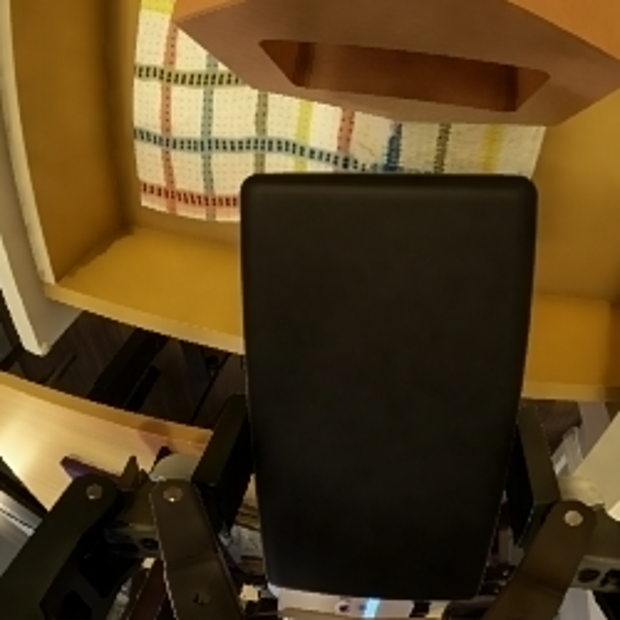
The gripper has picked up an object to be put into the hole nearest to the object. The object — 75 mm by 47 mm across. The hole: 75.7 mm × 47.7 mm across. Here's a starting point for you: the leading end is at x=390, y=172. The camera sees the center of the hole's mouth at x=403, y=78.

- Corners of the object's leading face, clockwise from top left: x=240, y=172, x=286, y=171, x=500, y=173, x=536, y=175
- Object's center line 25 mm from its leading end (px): x=389, y=260
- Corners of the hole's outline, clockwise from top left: x=253, y=38, x=555, y=72, x=512, y=113, x=295, y=87

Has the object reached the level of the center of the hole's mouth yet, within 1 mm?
No
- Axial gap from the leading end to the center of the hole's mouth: 27.5 mm
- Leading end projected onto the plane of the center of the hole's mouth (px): x=402, y=79

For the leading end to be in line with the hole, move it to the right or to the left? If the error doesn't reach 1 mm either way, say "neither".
neither

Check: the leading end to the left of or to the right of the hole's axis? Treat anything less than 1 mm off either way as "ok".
ok

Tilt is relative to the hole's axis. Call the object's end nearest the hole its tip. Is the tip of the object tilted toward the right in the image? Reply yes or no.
no

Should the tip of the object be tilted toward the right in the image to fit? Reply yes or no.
yes

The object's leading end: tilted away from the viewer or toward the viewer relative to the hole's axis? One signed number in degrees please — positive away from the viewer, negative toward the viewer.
-5

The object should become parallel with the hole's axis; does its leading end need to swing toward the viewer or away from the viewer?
Away

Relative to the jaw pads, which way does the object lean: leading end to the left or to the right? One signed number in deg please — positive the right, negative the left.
-1

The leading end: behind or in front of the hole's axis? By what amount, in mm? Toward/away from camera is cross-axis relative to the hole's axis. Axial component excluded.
Unclear from this view: probably between 4.0 mm in front and 7.0 mm behind. I'd look again from closer, or from another side.
